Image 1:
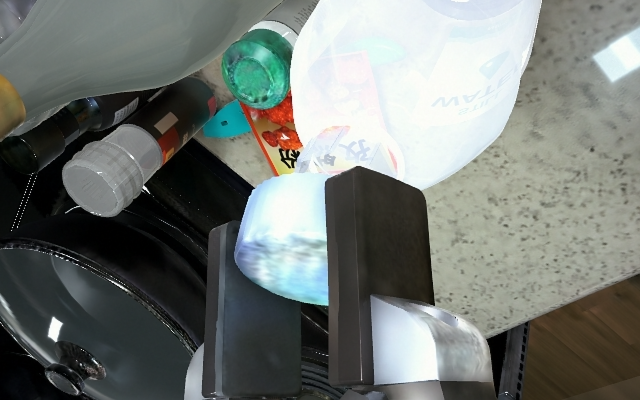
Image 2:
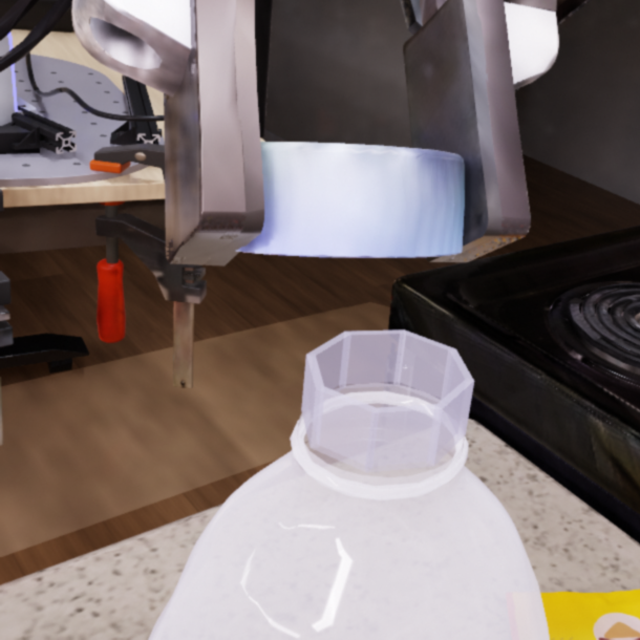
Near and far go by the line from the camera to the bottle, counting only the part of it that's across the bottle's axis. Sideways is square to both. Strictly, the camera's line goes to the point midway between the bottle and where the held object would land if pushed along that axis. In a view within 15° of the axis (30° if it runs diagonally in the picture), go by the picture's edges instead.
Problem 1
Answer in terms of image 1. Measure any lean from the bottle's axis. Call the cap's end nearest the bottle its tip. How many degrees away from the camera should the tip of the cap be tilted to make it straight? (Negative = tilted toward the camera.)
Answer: 12.1°
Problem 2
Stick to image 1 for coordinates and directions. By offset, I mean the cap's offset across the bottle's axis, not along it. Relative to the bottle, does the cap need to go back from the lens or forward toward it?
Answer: Back from the lens, 14.5 mm.
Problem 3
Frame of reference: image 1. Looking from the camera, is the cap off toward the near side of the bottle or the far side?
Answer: Near side
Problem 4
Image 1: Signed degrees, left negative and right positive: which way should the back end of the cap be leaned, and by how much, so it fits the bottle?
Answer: -15.4°
